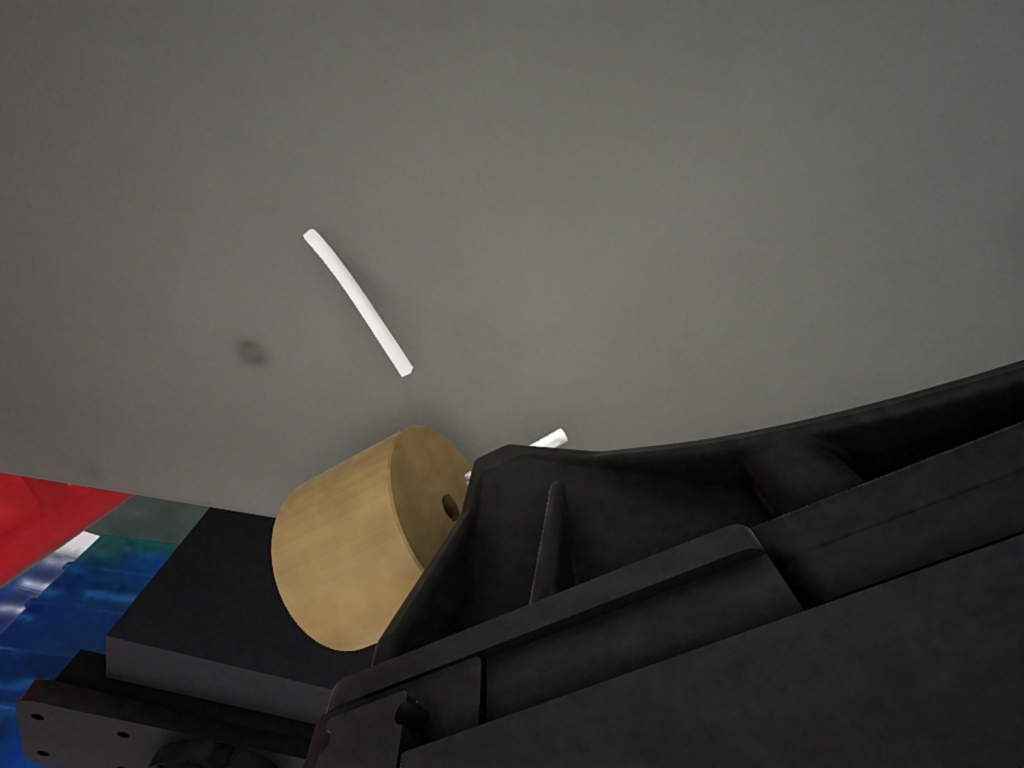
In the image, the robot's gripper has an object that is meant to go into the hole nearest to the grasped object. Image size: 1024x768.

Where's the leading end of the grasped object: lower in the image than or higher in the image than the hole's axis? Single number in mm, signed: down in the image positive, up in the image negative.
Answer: -5.1
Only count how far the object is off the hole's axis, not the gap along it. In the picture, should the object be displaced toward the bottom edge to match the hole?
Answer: Yes
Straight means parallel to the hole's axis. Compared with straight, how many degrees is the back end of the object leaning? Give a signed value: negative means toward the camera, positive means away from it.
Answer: +2.6°
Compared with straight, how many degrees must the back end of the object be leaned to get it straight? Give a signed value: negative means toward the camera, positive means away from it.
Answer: -2.6°
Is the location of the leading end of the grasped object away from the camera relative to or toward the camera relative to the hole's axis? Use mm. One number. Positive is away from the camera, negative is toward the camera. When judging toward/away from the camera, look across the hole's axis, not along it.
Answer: 1.7
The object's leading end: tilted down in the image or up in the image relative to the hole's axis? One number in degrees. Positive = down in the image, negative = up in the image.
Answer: -0.7
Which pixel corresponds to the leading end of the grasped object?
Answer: (467, 479)
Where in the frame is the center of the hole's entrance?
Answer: (450, 507)
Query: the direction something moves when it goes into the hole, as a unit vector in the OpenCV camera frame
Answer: [-0.85, 0.45, 0.27]
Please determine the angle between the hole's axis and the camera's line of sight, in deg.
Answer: 61.5
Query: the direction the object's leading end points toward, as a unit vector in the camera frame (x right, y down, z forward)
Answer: [-0.87, 0.44, 0.23]
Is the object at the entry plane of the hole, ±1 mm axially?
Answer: no
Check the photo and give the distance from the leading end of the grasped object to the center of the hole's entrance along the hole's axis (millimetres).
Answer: 7.5
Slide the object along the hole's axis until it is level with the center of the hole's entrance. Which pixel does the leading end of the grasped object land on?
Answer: (446, 490)
